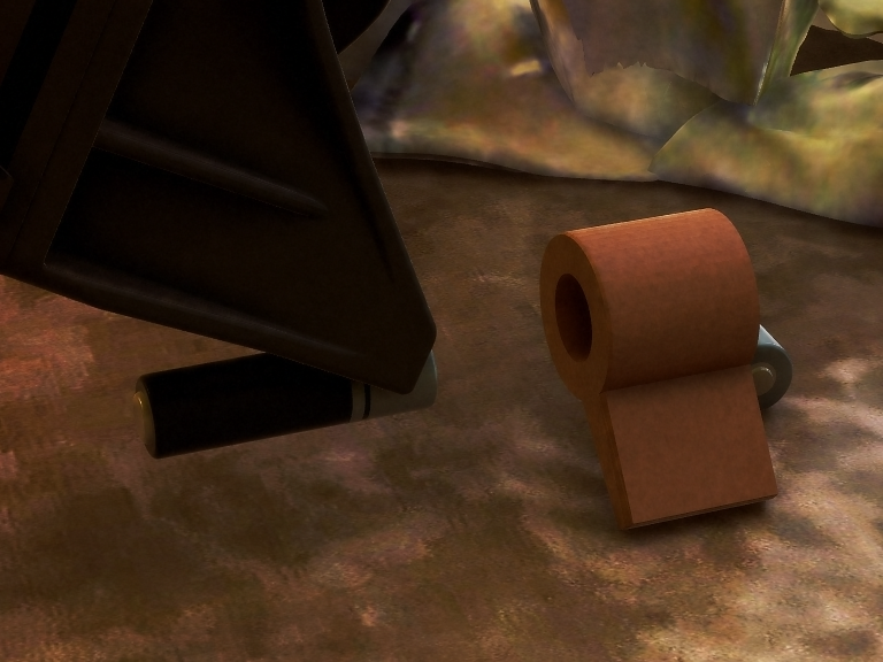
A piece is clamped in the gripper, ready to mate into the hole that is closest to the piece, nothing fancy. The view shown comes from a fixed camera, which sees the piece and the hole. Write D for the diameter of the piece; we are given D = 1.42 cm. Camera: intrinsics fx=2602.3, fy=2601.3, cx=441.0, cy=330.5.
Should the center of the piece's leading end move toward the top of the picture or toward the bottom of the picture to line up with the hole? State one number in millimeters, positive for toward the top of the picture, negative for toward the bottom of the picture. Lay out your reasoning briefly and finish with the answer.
Leading end at (430, 365), hole at (573, 318)
Gap along the axis ≈ 25.4 mm
Pushed straight in, it lands at (567, 340)
Its miss has a component of 20.8 px toward the bottom of the picture
Scale that way ≈ 5.84 px/mm
Offset = 20.8 / 5.84 = 3.6 mm
Answer: 3.6
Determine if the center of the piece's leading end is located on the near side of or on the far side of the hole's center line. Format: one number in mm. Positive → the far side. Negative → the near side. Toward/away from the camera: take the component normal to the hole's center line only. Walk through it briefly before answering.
Leading end at (430, 365), hole at (573, 318)
Gap along the axis ≈ 25.4 mm
Pushed straight in, it lands at (567, 340)
Its miss has a component of 9.2 px to the far side
Scale that way ≈ 2.18 px/mm
Offset = 9.2 / 2.18 = 4.2 mm
Answer: 4.2
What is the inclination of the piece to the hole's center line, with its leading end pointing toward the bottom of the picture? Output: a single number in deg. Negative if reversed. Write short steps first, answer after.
Leading end at (430, 365)
50 mm back along its center line: (142, 418)
If it were straight, that would be at (143, 416)
The difference has a component of 2.0 px toward the bottom of the picture
At about 6.15 px/mm, that's 2.0 / 6.15 = 0.3 mm
Its back end leans asin(0.3 / 50) = 0° that way
Answer: 0
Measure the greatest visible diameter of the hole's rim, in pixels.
91 px
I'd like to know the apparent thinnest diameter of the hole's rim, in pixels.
34 px
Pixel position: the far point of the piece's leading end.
(417, 367)
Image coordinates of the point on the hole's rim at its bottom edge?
(581, 363)
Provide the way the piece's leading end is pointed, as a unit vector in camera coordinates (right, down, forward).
[0.93, -0.17, 0.31]
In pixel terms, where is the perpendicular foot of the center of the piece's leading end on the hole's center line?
(434, 342)
